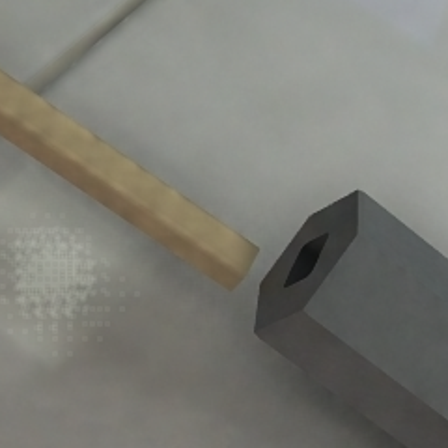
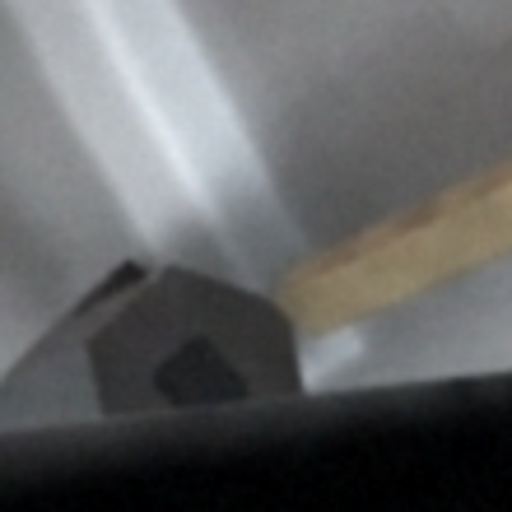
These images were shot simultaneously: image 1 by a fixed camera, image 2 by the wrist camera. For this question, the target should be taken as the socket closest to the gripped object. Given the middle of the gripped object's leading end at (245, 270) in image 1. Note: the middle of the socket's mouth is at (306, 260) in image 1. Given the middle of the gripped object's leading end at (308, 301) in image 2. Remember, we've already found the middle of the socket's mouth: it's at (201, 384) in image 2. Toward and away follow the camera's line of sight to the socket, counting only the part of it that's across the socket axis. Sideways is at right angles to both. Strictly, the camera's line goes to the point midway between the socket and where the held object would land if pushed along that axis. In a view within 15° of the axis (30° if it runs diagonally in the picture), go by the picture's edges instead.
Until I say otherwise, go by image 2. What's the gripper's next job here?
Tilt the gripped object's back end 9° nearer to the camera, pivoting on its leading end. Turn it 9° clockwise, as seen from its back end. Shift the gripped object 2 mm toward the bottom of the picture and 9 mm nearer to the camera. Then push it straight in.
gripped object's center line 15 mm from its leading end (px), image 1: (121, 185)
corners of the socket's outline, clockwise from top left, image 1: (302, 244), (331, 229), (310, 276), (281, 290)
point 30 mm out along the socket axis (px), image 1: (52, 65)
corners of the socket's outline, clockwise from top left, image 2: (148, 377), (199, 329), (253, 391), (203, 439)
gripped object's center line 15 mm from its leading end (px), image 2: (421, 248)
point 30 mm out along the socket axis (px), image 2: (370, 311)
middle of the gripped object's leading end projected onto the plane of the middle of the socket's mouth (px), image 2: (298, 306)
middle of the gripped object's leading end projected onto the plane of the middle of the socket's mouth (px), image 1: (258, 280)
